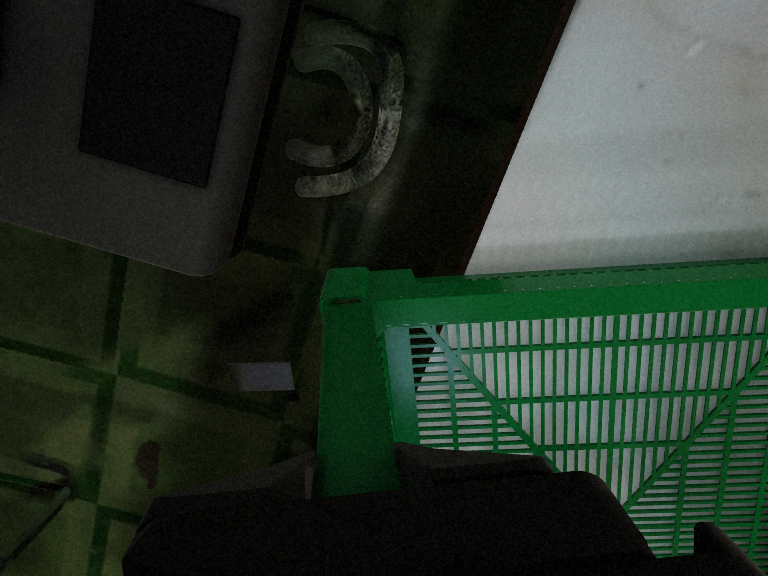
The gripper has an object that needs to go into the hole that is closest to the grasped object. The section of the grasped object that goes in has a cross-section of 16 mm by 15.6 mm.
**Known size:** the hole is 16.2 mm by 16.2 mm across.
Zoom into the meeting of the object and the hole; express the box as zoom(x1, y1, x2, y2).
zoom(260, 270, 430, 440)
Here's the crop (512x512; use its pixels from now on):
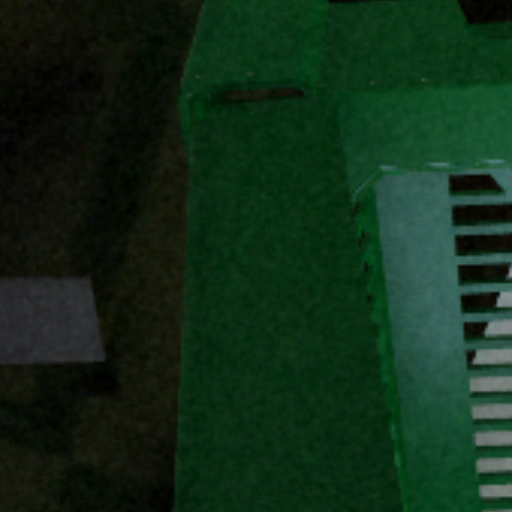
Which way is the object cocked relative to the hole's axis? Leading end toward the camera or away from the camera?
Away
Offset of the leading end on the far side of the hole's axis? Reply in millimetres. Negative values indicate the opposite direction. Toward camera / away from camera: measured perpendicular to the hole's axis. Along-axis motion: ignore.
-1.1
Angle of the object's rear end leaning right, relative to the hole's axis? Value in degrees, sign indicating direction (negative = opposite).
4
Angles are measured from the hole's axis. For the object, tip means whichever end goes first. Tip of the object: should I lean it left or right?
Right.
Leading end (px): (266,156)
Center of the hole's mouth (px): (252,141)
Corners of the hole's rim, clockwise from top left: (186,93), (304,86), (318,188), (202,194)
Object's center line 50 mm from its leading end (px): (274,285)
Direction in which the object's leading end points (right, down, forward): [-0.06, -0.25, 0.97]
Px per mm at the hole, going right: 7.3
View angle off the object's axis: 17 degrees
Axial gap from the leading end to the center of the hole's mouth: 4.9 mm
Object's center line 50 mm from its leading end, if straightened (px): (225,382)
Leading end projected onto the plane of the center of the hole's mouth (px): (270,137)
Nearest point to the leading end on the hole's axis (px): (249,160)
